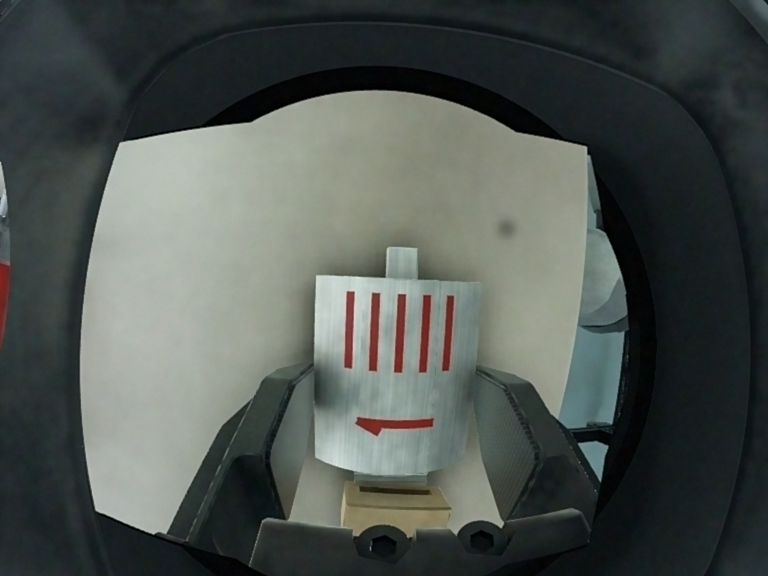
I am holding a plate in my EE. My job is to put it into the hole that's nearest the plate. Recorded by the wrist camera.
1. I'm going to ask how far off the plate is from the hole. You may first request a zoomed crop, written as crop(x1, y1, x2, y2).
crop(210, 210, 570, 570)
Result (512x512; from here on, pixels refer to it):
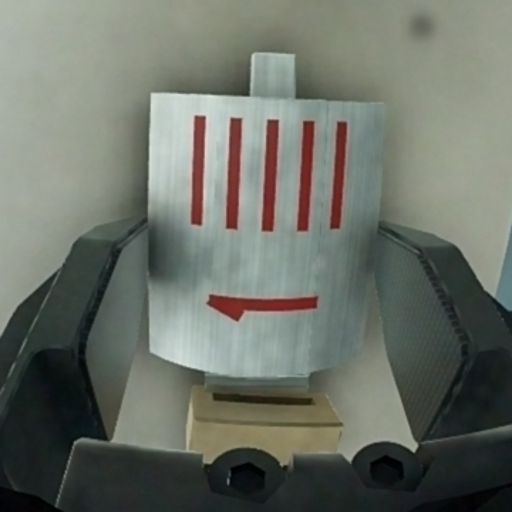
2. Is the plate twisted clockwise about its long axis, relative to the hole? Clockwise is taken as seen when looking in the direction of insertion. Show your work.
Across its leading end, its midline runs from [204, 389] to [306, 390]
Matched to the hole, that would run from [204, 391] to [305, 388]
So it's rolled about 4° clockwise
So: yes
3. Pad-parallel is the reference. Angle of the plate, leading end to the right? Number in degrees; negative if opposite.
0
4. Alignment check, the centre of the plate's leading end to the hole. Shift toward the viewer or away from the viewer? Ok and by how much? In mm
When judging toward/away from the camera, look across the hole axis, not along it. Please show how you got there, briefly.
Leading end at [255, 390], hole at [264, 400]
Gap along the axis ≈ 2.2 mm
Pushed straight in, it lands at [254, 398]
Its miss has a component of 0.5 px away from the viewer
Scale that way ≈ 1.91 px/mm
Offset = 0.5 / 1.91 = 0.3 mm
So: toward, 0.3 mm
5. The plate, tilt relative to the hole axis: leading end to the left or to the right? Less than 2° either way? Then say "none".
right
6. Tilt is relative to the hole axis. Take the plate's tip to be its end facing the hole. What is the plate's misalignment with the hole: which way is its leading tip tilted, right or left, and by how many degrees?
Right, 5 degrees
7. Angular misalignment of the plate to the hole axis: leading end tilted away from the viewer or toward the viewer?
away
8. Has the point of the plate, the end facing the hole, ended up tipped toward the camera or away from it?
Away from it
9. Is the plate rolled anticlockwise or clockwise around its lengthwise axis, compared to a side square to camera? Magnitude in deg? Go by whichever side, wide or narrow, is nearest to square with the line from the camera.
anticlockwise, 5°
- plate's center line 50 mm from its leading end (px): [267, 187]
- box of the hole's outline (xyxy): [213, 392, 315, 405]
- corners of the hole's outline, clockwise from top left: [213, 392], [311, 398], [315, 405], [214, 400]
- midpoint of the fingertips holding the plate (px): [262, 229]
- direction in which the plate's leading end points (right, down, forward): [-0.04, 1.00, 0.03]
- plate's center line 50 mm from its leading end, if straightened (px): [290, 186]
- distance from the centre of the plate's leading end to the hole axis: 2.4 mm
